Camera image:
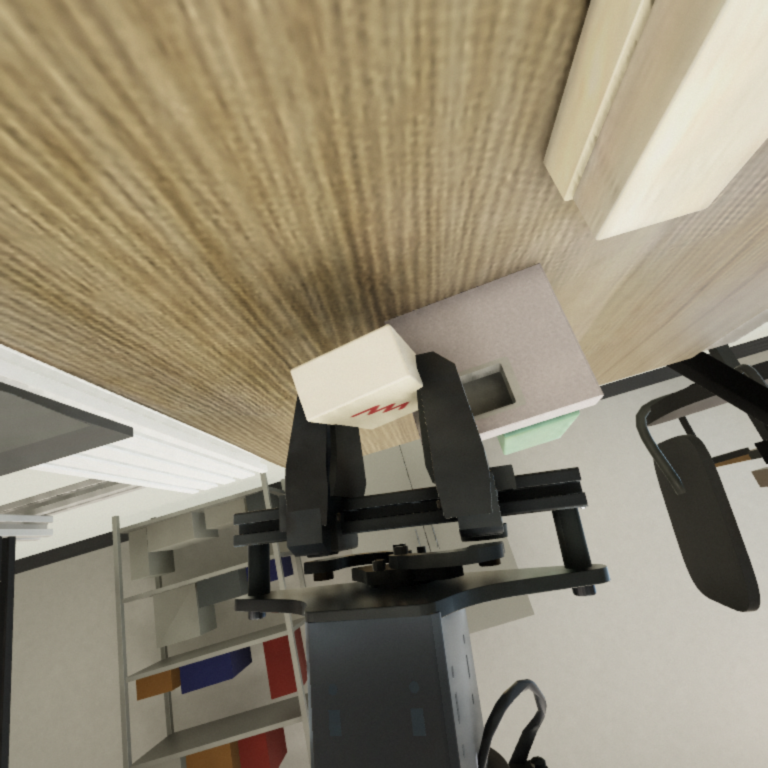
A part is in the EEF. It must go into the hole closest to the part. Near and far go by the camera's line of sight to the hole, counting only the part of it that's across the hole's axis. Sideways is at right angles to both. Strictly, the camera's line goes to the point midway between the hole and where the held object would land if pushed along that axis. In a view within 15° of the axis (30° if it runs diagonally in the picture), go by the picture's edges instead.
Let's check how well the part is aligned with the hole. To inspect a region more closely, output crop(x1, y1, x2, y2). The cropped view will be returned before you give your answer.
crop(280, 220, 600, 540)
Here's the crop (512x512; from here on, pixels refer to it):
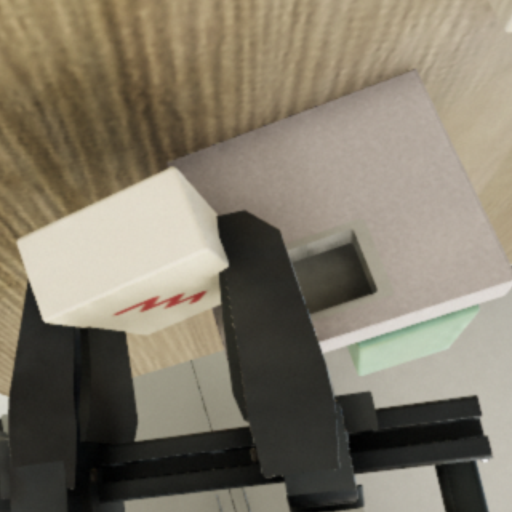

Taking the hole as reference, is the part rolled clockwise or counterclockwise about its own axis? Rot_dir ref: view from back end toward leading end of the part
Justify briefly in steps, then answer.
Across its leading end, its midline runs from (135, 308) to (245, 260)
Matched to the hole, that would run from (134, 304) to (247, 264)
So it's rolled about 4° counterclockwise
Final answer: Counterclockwise

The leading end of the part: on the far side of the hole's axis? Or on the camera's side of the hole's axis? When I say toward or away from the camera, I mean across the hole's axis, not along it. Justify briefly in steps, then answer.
Leading end at (189, 284), hole at (301, 281)
Gap along the axis ≈ 2.7 mm
Pushed straight in, it lands at (192, 287)
Its miss has a component of 46.9 px away from the camera
Scale that way ≈ 3.98 px/mm
Offset = 46.9 / 3.98 = 11.8 mm
Final answer: Far side

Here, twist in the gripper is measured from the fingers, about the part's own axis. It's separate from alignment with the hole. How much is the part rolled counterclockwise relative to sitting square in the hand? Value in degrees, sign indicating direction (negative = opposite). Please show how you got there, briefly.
Across its leading end, its midline runs from (135, 308) to (245, 260)
Square in the fingers, that would run from (132, 295) to (249, 273)
So it's rolled about 13° counterclockwise
Final answer: 13

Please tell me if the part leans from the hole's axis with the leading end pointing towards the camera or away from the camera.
Away

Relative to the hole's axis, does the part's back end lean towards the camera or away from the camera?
Towards

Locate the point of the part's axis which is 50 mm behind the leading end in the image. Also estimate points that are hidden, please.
(128, 253)

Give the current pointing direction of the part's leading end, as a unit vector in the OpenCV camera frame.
[0.24, 0.14, 0.96]

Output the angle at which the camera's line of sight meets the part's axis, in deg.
14°
